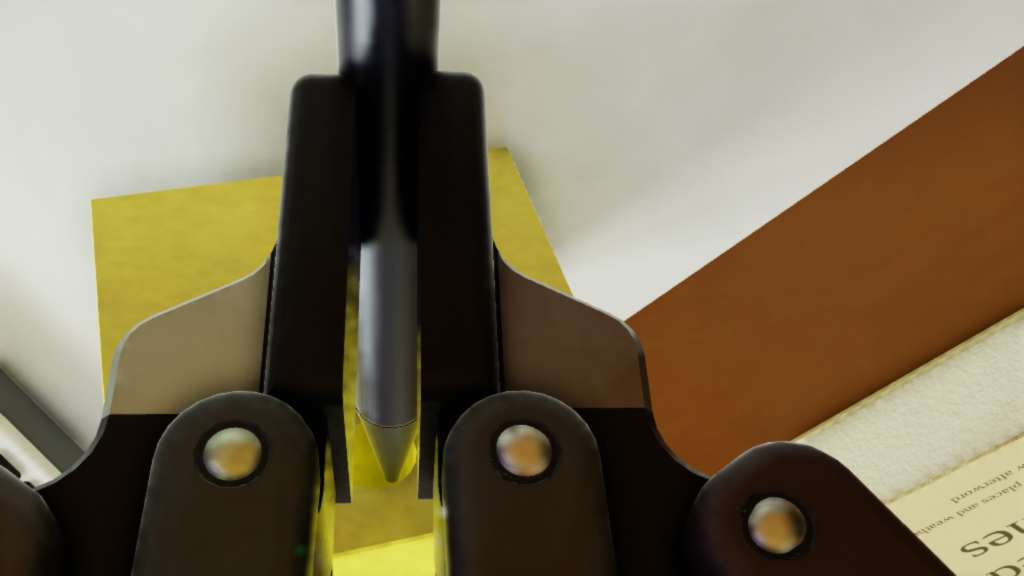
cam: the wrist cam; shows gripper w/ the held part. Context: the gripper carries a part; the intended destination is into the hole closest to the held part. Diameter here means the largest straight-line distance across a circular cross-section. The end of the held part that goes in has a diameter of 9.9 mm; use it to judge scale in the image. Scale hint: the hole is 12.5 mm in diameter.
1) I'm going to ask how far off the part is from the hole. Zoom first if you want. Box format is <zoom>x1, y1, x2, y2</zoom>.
<zoom>260, 286, 550, 576</zoom>
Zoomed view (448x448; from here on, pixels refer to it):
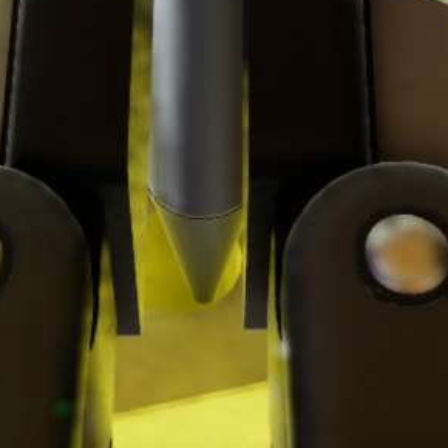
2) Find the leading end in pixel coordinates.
[203, 293]
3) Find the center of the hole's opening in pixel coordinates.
[178, 259]
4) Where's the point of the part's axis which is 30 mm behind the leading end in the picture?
[202, 93]
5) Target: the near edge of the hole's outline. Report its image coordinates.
[177, 314]
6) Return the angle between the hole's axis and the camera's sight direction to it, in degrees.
35 deg
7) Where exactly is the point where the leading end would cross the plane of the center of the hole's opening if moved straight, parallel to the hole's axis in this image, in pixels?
[203, 311]
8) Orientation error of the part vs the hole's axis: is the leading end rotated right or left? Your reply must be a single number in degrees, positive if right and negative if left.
1
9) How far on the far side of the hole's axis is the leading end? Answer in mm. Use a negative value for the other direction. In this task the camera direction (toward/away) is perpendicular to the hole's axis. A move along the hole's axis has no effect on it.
-6.1
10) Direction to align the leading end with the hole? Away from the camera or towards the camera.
away
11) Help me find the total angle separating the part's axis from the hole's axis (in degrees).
1 deg
